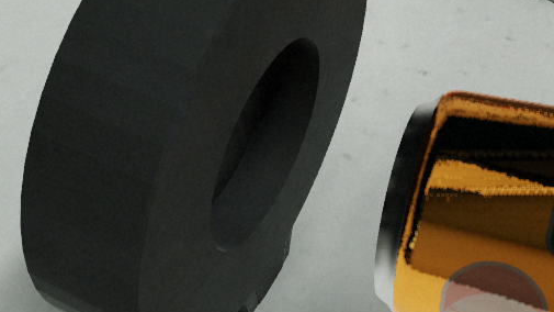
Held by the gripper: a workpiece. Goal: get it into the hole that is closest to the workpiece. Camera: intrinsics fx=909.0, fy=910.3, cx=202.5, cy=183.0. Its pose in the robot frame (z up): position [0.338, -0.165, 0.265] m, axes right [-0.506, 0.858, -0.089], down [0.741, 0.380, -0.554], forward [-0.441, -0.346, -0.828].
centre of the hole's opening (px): (268, 146)
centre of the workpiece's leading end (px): (399, 200)
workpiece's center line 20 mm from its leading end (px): (483, 218)
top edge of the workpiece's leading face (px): (422, 102)
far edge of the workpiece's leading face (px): (412, 205)
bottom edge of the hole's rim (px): (224, 251)
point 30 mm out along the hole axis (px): (376, 191)
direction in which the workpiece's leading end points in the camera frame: [-0.91, -0.21, 0.35]
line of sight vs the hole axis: 73 degrees
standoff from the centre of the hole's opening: 36.0 mm
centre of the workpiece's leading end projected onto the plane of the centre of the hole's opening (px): (269, 146)

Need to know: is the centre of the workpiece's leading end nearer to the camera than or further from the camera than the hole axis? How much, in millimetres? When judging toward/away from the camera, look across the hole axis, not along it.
1.1 mm further

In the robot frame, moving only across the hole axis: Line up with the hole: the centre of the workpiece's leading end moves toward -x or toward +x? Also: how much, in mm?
0.7 mm +x

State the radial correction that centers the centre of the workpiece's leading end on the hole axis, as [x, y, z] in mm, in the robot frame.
[0.7, 0.0, 0.8]

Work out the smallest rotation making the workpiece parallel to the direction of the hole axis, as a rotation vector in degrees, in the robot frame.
[-5, 0, -9]

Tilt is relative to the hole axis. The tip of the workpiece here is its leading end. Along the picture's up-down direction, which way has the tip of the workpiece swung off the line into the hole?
Downward

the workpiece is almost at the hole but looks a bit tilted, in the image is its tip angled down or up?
its tip is angled down.
